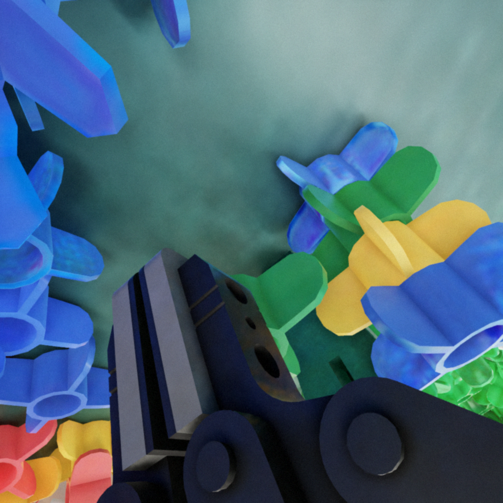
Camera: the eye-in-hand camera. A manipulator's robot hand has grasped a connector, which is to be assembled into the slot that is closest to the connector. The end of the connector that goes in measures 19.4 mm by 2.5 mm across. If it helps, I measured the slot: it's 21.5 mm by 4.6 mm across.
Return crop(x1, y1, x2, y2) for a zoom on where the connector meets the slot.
crop(250, 300, 410, 460)
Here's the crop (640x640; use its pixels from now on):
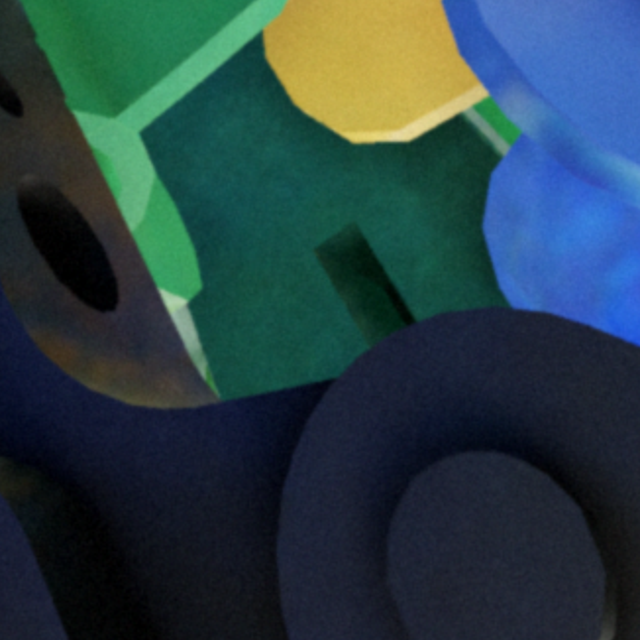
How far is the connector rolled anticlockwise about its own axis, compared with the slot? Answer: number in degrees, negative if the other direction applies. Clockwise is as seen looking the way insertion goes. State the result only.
-1
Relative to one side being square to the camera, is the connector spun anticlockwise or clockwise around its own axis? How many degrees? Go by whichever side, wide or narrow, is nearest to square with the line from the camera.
clockwise, 31°
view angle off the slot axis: 22°
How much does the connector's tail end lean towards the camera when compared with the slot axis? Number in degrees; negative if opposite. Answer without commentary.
-5
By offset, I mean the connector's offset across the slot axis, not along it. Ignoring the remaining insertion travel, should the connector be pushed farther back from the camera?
No.
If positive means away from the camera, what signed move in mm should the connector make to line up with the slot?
-13 mm
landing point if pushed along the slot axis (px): (266,278)
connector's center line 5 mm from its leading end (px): (139,214)
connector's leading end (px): (172,234)
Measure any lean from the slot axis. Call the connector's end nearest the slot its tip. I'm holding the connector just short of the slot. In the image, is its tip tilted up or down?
Down
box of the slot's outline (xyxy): [312, 220, 496, 483]
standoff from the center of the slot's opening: 18 mm
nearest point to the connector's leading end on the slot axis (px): (312,303)
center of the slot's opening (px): (398,344)
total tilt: 6°
